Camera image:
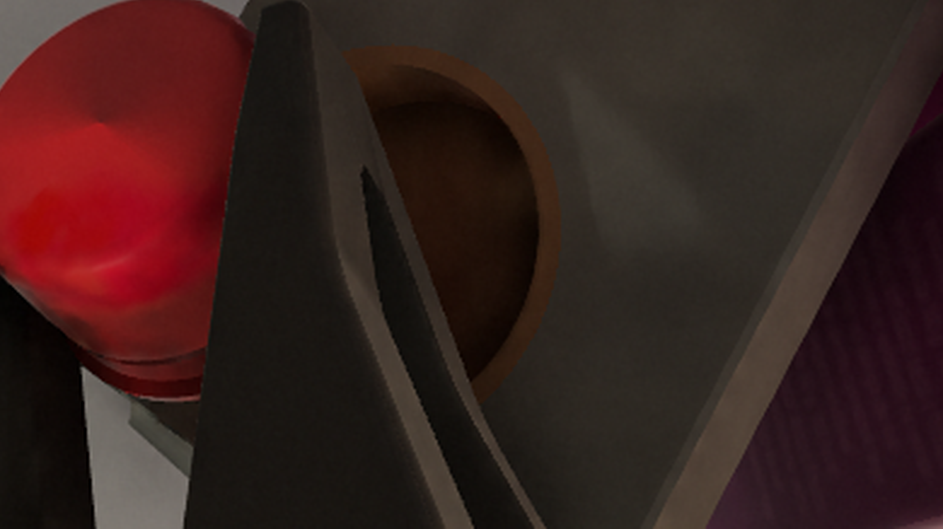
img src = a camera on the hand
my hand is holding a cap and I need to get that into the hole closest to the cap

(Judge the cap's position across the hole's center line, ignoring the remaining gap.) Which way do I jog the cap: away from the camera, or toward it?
toward
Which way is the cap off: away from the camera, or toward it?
away
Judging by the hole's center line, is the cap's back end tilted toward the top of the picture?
yes
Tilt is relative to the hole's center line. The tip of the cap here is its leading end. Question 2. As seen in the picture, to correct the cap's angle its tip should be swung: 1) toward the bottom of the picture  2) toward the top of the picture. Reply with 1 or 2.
2
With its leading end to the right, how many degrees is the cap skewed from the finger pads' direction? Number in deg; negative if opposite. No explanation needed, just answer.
1
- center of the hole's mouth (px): (358, 240)
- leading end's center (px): (211, 242)
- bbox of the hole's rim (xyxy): [200, 64, 538, 432]
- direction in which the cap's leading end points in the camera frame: [0.42, 0.55, 0.72]
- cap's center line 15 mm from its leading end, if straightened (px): (121, 202)
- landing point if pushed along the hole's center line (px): (293, 279)
